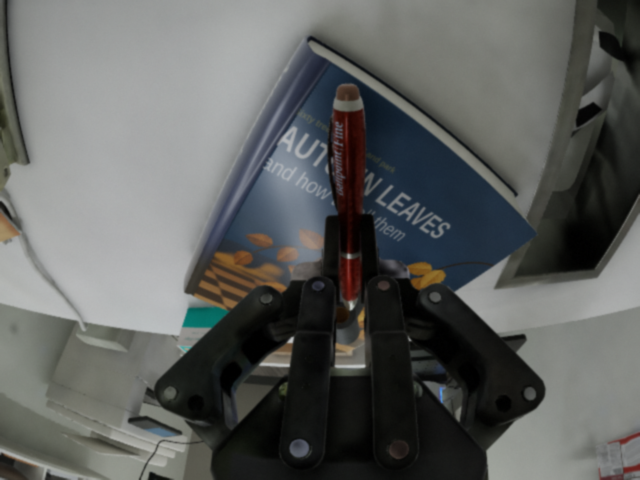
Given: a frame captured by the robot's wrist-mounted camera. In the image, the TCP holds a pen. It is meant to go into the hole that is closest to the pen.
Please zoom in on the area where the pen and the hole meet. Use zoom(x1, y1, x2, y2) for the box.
zoom(280, 240, 380, 340)
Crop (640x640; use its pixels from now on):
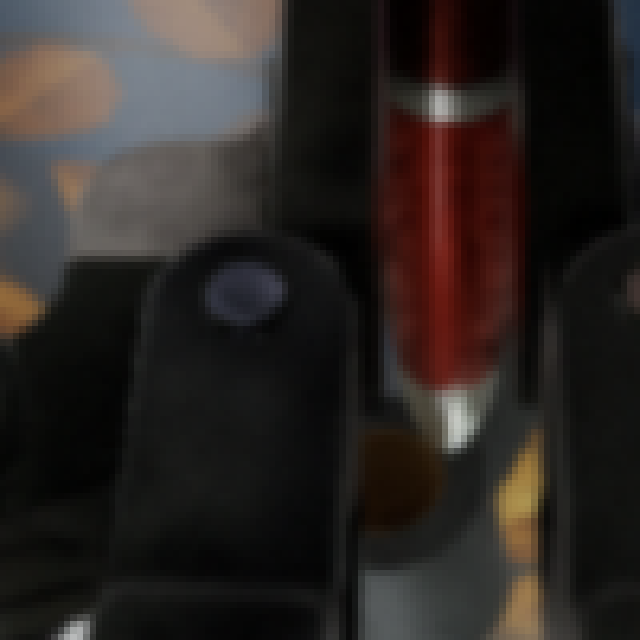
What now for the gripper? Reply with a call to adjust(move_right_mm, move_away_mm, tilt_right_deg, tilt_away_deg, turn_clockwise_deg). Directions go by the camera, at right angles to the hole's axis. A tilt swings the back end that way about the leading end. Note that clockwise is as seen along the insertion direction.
adjust(-7.4, 4.0, -8, 1, 0)
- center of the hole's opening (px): (383, 480)
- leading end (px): (447, 436)
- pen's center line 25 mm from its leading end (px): (447, 284)
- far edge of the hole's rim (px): (371, 434)
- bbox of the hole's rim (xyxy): [328, 432, 440, 529]
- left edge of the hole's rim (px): (328, 496)
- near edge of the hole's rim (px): (396, 527)
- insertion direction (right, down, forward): [0.21, 0.69, 0.69]
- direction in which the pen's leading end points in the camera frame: [0.07, 0.71, 0.70]
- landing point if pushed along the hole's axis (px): (461, 492)
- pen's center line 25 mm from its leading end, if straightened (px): (409, 291)
